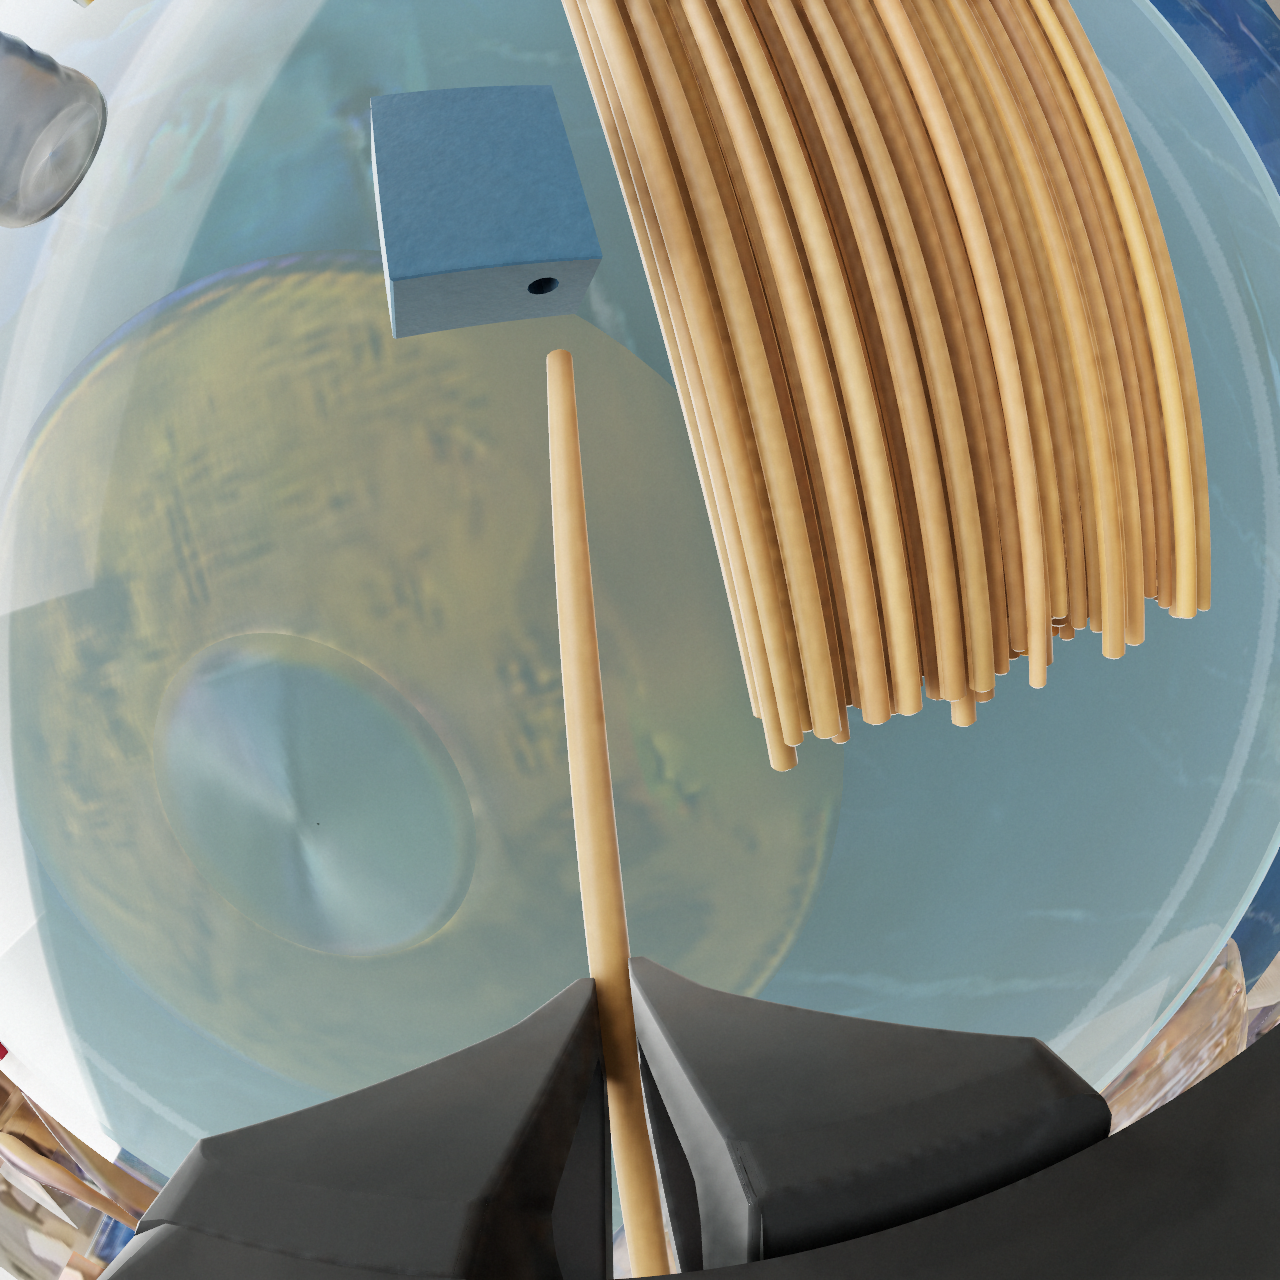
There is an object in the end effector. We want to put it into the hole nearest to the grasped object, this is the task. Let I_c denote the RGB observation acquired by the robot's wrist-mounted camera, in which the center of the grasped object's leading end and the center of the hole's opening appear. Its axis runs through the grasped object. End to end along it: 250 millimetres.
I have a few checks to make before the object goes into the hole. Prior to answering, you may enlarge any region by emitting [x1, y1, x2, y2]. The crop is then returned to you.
[470, 230, 720, 480]
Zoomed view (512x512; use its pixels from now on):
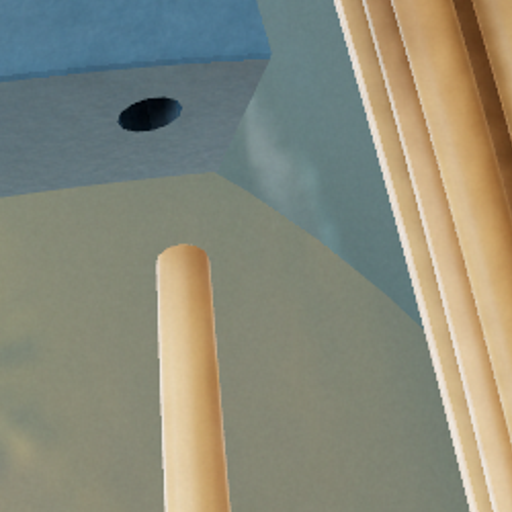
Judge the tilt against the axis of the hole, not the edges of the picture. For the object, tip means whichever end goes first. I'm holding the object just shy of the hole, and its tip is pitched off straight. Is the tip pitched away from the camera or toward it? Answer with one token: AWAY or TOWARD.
AWAY
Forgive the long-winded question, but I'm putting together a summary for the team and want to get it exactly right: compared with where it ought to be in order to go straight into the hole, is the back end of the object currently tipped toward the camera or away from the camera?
Toward
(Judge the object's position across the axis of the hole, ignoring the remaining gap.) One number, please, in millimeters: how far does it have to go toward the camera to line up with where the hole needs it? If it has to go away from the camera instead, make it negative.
+4.1 mm
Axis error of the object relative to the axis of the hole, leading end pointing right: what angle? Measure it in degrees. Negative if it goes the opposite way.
+8
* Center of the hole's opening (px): (150, 114)
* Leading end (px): (182, 255)
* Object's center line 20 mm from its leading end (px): (191, 418)
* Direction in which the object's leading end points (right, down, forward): [-0.10, -0.96, 0.26]
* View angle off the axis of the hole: 60 degrees
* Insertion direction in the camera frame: [-0.24, -0.97, -0.04]
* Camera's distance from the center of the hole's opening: 13.9 cm
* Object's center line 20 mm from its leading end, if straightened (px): (227, 438)
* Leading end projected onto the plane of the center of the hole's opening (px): (153, 134)
